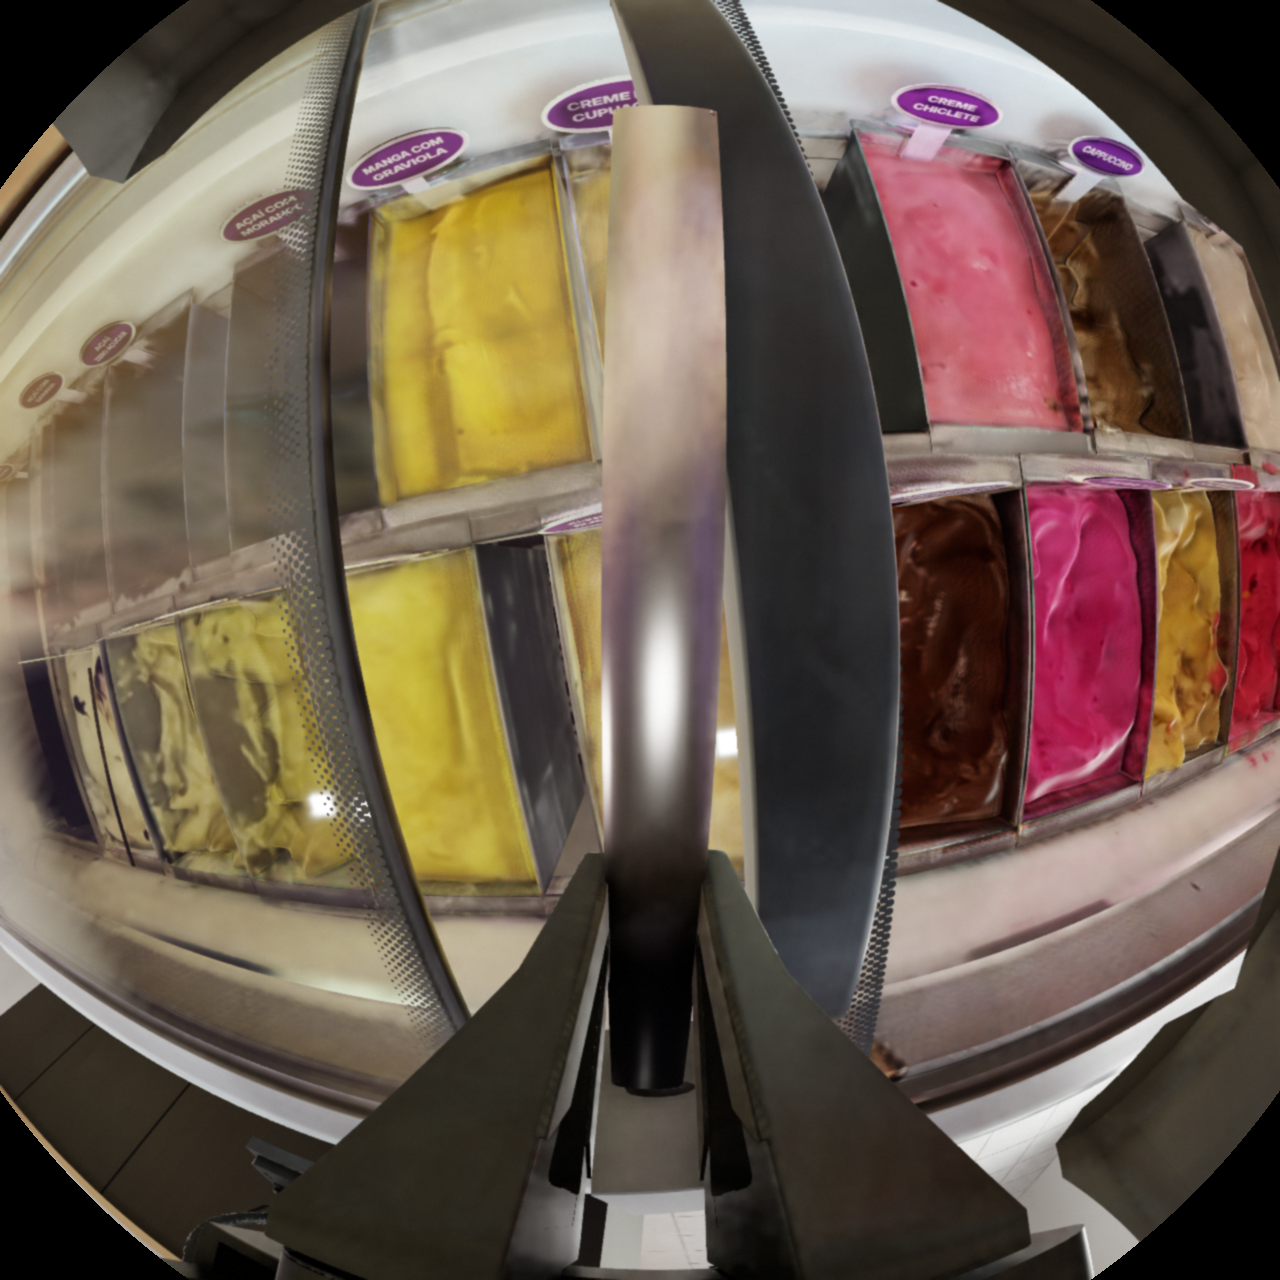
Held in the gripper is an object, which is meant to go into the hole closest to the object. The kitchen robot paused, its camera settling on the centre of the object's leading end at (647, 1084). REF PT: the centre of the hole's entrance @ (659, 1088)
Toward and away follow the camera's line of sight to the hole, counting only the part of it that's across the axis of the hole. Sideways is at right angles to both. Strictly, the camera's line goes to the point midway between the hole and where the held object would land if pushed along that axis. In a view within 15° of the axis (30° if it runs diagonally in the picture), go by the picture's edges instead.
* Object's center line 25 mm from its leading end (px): (649, 1025)
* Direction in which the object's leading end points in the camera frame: [-0.01, 0.98, 0.21]
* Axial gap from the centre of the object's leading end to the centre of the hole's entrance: 20 mm
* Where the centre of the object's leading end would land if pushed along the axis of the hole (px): (659, 1106)
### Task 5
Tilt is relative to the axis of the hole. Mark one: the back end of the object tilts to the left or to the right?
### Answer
right
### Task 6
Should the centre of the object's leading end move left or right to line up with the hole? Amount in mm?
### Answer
2 mm right
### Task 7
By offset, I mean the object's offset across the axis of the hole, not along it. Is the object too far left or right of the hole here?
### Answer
left
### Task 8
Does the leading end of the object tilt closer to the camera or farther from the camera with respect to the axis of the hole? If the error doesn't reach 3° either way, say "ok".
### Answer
Closer
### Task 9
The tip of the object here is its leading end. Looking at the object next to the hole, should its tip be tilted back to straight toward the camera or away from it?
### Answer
Its tip should be tilted back away from the camera.
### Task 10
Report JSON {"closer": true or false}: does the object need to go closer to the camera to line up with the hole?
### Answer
{"closer": false}
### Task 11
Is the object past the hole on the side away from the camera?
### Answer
No
